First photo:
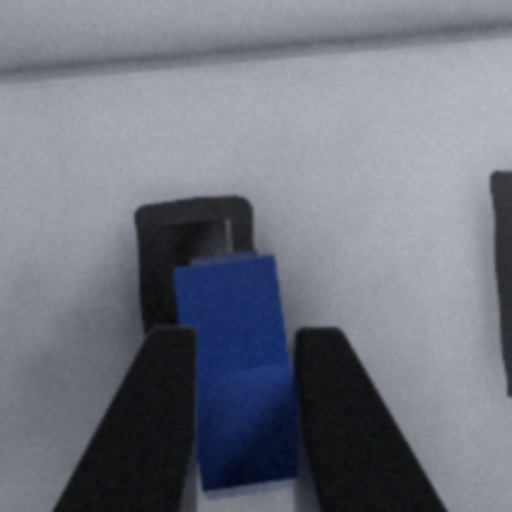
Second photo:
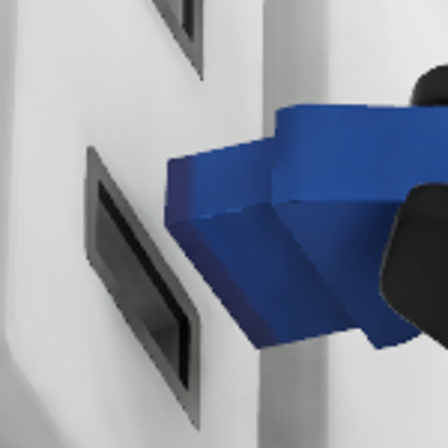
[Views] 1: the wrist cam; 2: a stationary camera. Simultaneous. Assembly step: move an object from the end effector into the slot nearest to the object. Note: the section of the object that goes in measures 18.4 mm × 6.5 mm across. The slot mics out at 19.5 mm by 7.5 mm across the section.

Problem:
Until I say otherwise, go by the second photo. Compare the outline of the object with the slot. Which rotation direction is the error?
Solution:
Counterclockwise
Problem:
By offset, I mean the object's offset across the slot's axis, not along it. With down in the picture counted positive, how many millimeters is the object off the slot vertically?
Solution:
-1.1 mm
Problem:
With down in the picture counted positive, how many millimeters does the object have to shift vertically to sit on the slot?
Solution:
1.1 mm
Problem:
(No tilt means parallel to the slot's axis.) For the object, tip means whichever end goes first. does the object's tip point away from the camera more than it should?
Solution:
yes
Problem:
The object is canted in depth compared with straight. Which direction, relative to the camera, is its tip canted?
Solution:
Away from the camera
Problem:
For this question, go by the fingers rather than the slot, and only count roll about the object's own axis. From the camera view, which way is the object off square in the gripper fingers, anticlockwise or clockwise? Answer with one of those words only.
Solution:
anticlockwise
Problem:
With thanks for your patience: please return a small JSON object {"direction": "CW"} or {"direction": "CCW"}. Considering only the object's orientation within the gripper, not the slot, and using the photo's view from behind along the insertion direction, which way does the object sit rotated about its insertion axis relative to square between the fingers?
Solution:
{"direction": "CCW"}
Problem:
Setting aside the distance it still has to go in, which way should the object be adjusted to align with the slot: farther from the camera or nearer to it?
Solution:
Nearer
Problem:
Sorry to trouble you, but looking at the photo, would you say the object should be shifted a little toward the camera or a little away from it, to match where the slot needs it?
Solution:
toward
